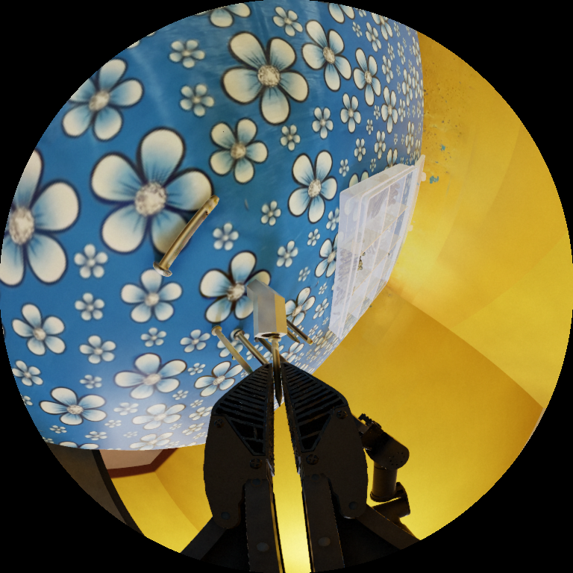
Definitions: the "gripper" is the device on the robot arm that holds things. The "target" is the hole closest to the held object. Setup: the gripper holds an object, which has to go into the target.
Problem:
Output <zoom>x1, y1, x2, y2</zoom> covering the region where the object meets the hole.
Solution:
<zoom>220, 310, 320, 410</zoom>
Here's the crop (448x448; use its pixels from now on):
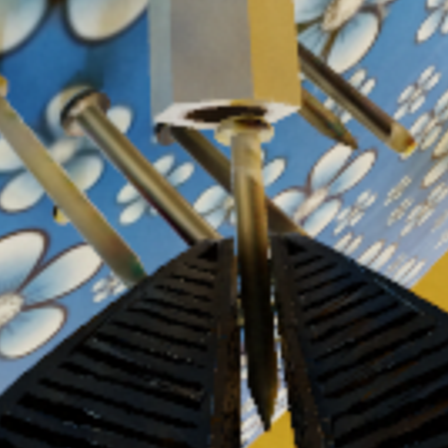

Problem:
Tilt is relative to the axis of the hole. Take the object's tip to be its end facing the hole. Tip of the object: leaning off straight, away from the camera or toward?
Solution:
Away

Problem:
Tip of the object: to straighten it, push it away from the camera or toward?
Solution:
Toward

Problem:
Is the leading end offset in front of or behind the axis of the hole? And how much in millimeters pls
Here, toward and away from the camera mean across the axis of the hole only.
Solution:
Can't tell exactly from this view: somewhere between 3.0 mm in front and 8.0 mm behind. I'd look again from closer, or from another side.
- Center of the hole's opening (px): (225,114)
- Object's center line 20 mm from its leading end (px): (252,243)
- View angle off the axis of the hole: 78.1 degrees
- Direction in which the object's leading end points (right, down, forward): [-0.09, -0.81, 0.58]
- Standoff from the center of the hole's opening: 1.3 mm
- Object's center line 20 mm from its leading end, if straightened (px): (251,246)
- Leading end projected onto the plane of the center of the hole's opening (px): (242,111)
